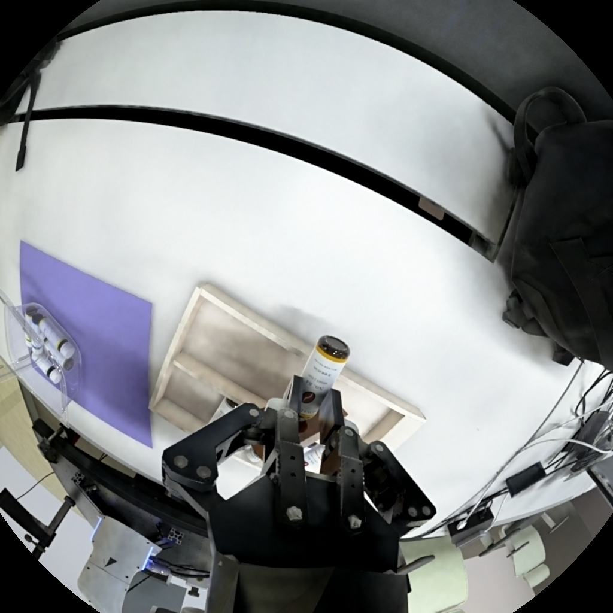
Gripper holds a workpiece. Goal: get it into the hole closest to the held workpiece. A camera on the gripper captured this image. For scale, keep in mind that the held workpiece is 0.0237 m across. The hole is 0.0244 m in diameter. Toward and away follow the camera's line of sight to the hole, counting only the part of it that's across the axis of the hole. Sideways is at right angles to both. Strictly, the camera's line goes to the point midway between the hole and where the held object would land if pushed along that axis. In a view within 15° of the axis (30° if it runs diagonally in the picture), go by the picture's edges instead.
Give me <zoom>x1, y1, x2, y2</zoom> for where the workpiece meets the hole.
<zoom>260, 320, 400, 460</zoom>
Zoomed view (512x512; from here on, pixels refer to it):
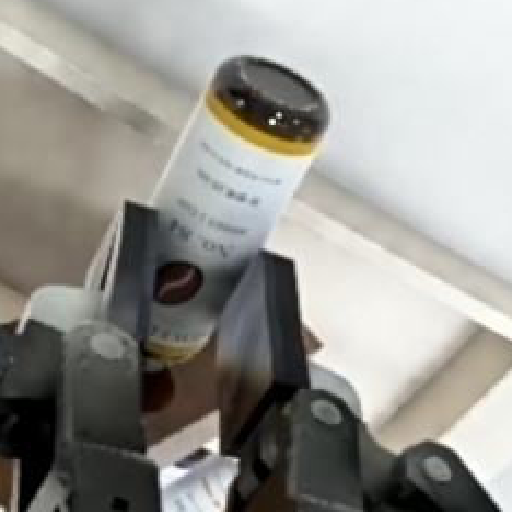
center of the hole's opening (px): [129, 368]
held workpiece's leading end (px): [139, 344]
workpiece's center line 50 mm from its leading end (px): [236, 166]
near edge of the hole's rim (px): [106, 393]
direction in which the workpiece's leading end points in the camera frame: [-0.38, 0.87, 0.31]
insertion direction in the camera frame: [-0.56, 0.78, 0.26]
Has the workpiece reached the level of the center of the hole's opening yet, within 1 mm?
no
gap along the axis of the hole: 0.84 cm
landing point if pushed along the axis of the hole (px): [118, 366]
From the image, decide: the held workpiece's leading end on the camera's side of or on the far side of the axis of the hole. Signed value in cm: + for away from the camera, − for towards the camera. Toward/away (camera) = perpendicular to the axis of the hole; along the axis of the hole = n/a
-0.21
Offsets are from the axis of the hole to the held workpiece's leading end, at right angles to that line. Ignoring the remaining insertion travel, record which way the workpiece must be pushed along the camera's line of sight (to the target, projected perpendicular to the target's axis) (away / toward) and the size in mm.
Away, 2.1 mm
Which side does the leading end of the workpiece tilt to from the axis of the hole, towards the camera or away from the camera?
away
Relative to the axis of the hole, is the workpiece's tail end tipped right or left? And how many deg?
left, 10°
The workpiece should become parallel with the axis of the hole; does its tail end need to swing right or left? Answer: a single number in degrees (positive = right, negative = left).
10
